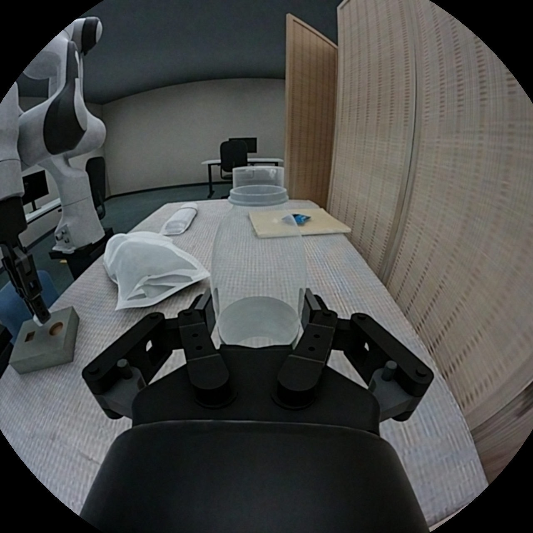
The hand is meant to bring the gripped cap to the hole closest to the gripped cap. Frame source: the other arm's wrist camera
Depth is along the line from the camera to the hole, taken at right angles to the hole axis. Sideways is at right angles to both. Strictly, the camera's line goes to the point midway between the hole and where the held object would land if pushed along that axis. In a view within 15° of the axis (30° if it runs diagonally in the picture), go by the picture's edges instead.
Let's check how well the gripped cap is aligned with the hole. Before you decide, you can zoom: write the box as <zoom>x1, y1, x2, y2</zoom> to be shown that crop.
<zoom>0, 290, 100, 390</zoom>
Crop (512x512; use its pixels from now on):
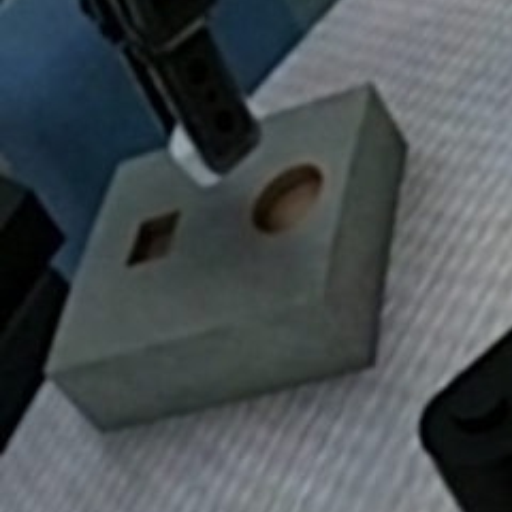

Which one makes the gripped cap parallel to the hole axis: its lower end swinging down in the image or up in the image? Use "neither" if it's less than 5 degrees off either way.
Down

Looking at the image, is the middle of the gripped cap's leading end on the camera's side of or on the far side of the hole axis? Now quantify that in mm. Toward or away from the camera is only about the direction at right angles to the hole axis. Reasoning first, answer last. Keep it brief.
Lower end at [225, 143], hole at [286, 197]
Gap along the axis ≈ 31.9 mm
Pushed straight in, it lands at [277, 220]
Its miss has a component of 11.5 px towards the camera
Scale that way ≈ 1.56 px/mm
Offset = 11.5 / 1.56 = 7.4 mm
Answer: 7.4 mm to the camera's side

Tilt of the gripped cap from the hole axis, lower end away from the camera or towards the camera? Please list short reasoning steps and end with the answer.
Lower end at [225, 143]
10 mm back along its center line: [203, 122]
If it were straight, that would be at [209, 117]
The difference has a component of 0.8 px away from the camera
At about 1.4 px/mm, that's 0.8 / 1.4 = 0.6 mm
Its tail end leans asin(0.6 / 10) = 3° that way, so its lower end points towards the camera
Answer: Towards
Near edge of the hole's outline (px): [301, 218]
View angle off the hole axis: 61 degrees
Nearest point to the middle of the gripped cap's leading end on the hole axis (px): [237, 120]
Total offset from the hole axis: 10.6 mm
